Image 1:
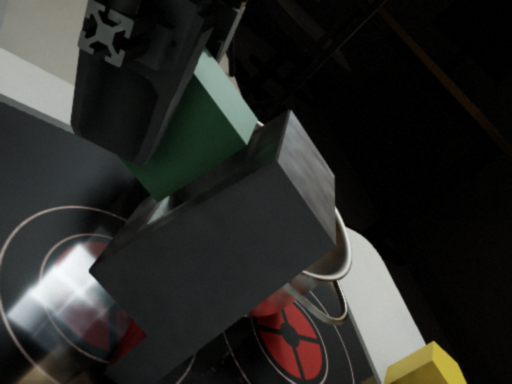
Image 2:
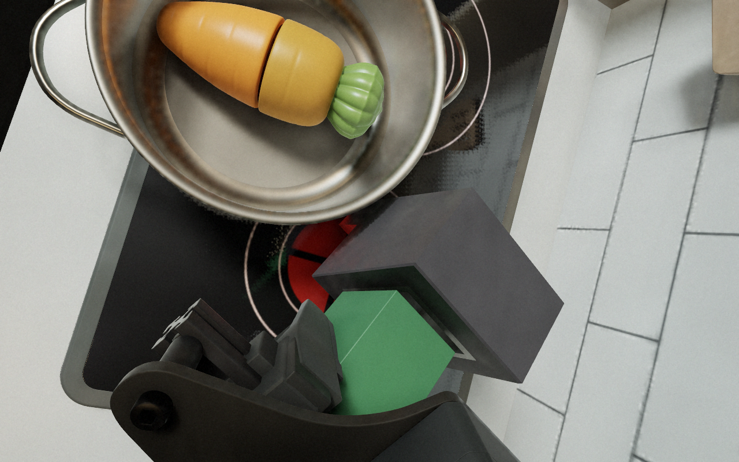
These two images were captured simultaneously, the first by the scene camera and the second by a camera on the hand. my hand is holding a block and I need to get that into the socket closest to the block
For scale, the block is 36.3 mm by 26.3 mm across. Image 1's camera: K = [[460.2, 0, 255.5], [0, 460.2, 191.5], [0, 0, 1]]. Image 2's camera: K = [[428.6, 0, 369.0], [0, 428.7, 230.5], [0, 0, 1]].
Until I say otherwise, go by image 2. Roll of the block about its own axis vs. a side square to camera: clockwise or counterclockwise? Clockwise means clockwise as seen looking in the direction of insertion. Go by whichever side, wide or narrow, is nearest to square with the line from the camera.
Clockwise
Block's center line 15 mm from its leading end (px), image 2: (365, 357)
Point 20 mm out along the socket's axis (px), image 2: (366, 370)
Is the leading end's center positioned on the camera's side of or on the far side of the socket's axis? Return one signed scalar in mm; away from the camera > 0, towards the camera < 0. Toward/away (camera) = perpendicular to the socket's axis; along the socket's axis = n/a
-6
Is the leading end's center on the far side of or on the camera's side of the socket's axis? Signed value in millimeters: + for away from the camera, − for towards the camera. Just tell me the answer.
-6
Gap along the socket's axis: 3 mm
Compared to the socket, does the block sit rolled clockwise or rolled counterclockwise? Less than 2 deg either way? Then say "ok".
ok
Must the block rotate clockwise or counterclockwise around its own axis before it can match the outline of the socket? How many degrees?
0.9 deg clockwise
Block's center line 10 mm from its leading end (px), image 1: (191, 136)
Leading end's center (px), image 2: (393, 318)
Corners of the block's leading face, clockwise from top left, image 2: (342, 291), (396, 289), (456, 352), (391, 341)
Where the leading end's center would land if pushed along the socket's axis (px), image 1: (215, 167)
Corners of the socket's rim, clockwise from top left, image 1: (171, 188), (253, 138), (239, 169), (145, 225)
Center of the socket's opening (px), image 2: (402, 321)
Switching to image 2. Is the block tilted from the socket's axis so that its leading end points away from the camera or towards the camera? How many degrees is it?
0.9 deg towards
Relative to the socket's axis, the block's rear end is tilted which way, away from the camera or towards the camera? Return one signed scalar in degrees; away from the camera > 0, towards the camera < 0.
0.9
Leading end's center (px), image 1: (209, 160)
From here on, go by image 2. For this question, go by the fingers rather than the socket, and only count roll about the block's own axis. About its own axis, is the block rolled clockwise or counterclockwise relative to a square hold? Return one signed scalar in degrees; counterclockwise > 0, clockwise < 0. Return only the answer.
1.9
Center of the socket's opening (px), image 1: (201, 180)
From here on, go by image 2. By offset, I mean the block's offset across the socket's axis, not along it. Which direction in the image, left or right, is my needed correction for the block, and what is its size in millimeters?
Right, 2 mm
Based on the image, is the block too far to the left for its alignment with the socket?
Yes
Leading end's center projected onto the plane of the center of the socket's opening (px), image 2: (399, 311)
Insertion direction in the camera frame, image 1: [0.56, 0.77, 0.29]
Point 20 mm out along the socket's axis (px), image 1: (163, 131)
